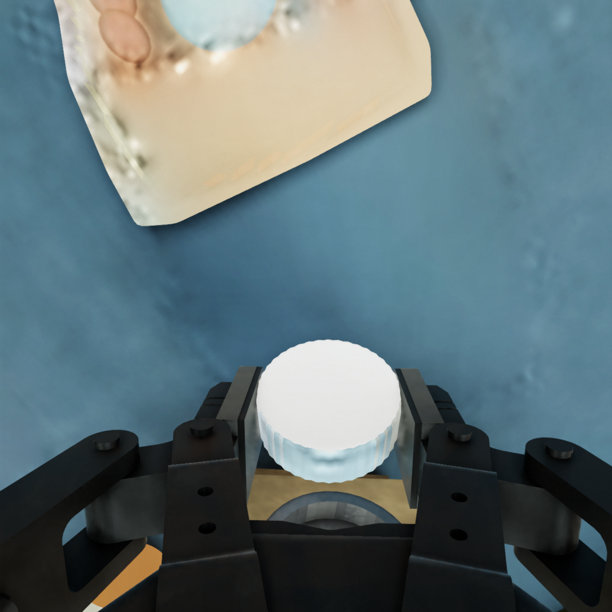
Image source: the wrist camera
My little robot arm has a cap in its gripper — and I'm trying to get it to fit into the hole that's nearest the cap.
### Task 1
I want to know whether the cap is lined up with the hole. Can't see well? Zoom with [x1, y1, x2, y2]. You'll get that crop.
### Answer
[70, 232, 450, 612]
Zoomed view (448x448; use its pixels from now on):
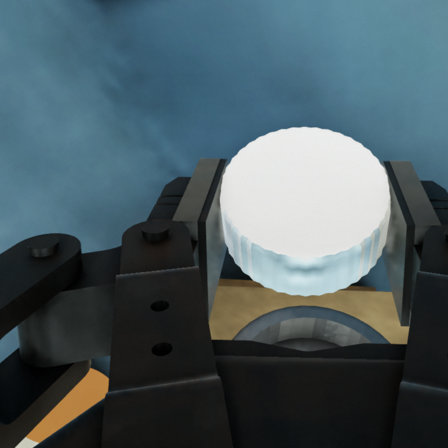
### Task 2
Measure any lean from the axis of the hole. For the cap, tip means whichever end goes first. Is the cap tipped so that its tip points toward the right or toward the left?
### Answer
Its tip points toward the right.
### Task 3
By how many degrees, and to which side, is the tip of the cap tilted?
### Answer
5° to the right
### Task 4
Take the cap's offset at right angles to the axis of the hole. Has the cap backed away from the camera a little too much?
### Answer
Yes
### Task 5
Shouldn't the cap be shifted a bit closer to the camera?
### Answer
Yes
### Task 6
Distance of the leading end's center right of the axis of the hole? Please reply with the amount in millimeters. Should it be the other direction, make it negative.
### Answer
-10.7
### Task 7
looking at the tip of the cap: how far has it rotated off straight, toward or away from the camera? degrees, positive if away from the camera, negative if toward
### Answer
+12°
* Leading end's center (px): (304, 223)
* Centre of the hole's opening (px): (317, 387)
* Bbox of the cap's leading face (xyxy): [223, 162, 386, 297]
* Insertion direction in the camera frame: [-0.11, 0.86, 0.50]
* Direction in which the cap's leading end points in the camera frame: [0.02, 0.75, 0.66]
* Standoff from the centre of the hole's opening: 40.0 mm
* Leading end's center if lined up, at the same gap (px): (342, 274)
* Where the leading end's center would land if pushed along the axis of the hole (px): (286, 333)
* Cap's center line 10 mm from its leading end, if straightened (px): (310, 190)
